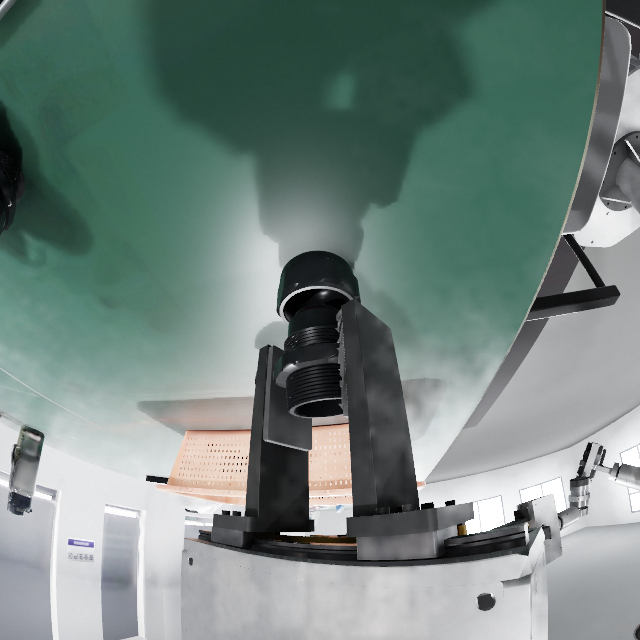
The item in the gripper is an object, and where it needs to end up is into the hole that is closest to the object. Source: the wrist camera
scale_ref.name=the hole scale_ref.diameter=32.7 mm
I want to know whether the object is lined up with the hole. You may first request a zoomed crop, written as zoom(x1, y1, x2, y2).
zoom(190, 250, 410, 470)
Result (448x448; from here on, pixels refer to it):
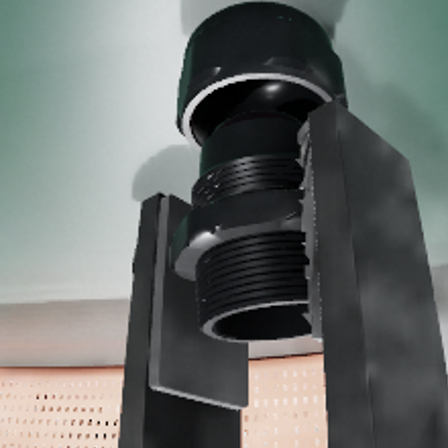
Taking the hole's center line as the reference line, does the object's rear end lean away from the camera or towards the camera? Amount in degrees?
4.8 deg away
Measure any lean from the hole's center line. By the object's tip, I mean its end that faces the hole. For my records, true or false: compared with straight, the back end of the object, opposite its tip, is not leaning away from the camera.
False
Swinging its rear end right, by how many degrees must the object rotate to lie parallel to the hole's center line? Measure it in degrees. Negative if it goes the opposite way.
-3.5
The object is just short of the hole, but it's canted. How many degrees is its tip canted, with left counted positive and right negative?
+3.5°
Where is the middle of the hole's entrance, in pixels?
[261, 125]
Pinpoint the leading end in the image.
[257, 133]
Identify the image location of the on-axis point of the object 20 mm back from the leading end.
[266, 211]
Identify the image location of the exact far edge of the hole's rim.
[262, 165]
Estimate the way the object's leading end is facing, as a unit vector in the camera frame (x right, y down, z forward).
[-0.10, -0.85, 0.51]
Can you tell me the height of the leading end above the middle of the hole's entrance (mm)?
2
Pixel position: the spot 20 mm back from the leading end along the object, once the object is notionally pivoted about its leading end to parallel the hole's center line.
[260, 208]
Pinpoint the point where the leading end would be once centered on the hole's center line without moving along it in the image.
[261, 134]
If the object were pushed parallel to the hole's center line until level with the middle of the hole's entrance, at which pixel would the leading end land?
[257, 125]
